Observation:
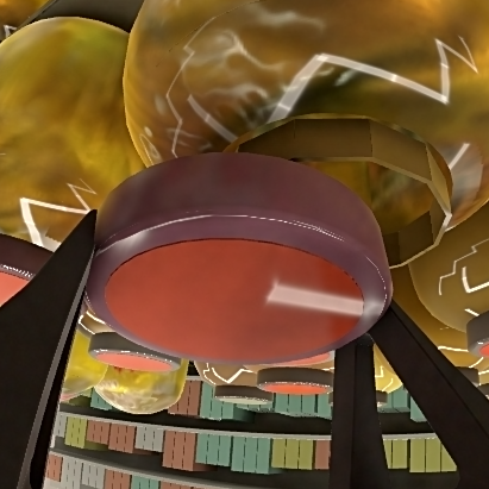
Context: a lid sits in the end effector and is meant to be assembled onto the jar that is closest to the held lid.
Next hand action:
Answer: Tilt the lid's tail end 4 degrees to the left and 8 degrees further from the camera, pivoting on its leading end. Move the lid 24.5 mm to the right and 2.1 mm further from the camera. Then slide it straight on.
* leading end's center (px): (236, 261)
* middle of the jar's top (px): (333, 229)
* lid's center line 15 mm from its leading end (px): (233, 316)
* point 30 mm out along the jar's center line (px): (333, 341)
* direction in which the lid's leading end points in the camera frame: [0.00, -0.85, 0.53]
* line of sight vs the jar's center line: 60 degrees
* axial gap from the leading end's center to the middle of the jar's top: 11.6 mm
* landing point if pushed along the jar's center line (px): (240, 221)
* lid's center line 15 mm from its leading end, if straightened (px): (230, 319)
